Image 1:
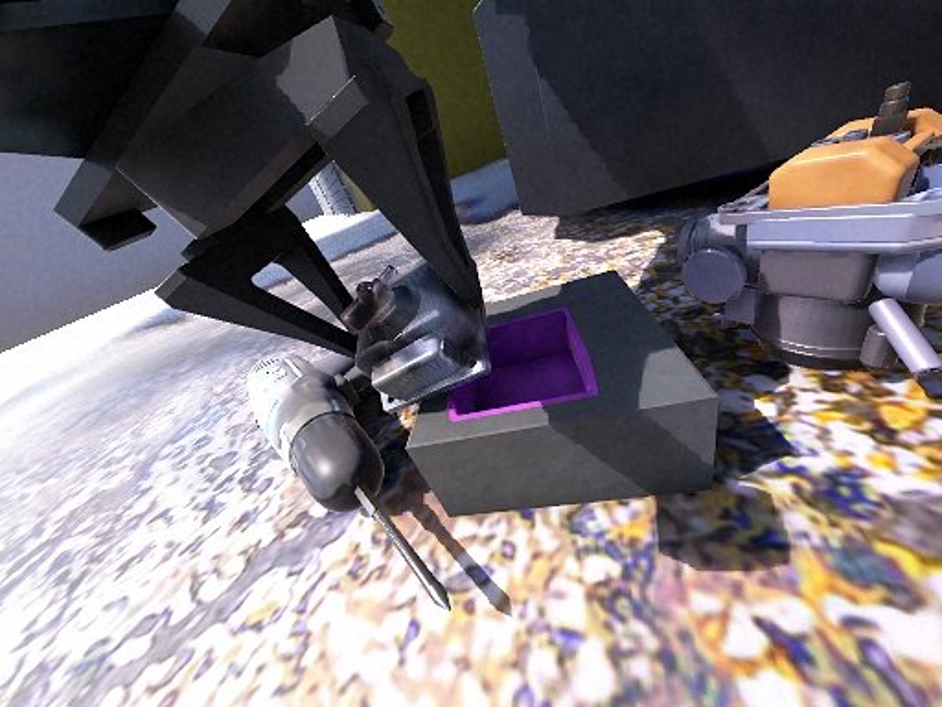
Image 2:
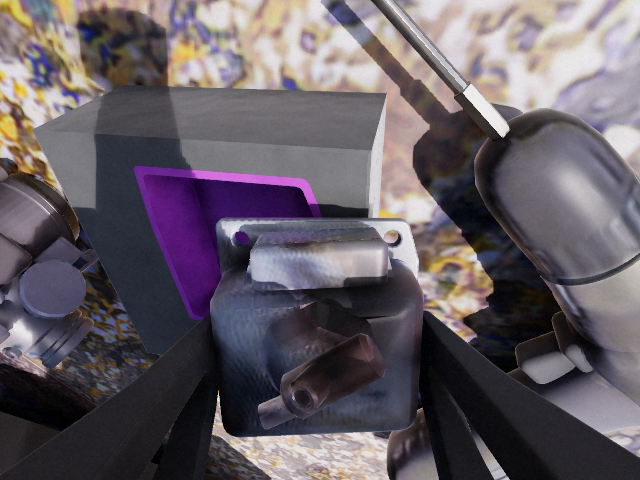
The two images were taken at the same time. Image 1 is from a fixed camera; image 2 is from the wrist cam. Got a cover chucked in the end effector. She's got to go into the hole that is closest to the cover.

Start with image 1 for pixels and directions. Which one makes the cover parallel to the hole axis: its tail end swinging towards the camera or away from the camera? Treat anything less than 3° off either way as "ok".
away
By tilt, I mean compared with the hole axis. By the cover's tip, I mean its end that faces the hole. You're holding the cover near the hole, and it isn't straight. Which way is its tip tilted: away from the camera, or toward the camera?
away
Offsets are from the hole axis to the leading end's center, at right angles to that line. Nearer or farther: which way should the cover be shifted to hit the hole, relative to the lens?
Nearer
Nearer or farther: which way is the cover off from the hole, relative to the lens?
Farther
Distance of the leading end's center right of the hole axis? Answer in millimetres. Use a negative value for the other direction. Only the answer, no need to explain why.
-31.7
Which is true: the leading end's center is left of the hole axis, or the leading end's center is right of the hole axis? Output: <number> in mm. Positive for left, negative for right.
31.7
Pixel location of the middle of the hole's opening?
(512, 356)
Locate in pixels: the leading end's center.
(433, 336)
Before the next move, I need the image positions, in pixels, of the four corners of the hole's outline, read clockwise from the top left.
(461, 335), (566, 309), (594, 390), (442, 418)
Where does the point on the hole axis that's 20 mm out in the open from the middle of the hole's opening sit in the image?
(501, 321)
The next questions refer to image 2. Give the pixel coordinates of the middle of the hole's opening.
(243, 264)
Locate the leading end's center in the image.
(320, 323)
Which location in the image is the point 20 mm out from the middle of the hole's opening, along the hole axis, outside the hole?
(220, 304)
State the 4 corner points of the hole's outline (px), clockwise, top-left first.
(138, 173), (321, 188), (327, 336), (190, 314)
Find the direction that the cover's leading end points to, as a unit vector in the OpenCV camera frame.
[-0.01, -0.28, 0.96]
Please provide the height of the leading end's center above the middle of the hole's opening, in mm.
20.2 mm
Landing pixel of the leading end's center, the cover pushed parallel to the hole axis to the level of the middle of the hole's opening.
(333, 278)
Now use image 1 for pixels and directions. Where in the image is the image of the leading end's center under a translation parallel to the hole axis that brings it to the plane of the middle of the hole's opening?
(448, 369)
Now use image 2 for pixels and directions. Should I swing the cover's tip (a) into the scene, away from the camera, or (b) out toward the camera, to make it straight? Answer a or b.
b
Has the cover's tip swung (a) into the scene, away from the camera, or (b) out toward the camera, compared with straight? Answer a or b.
a
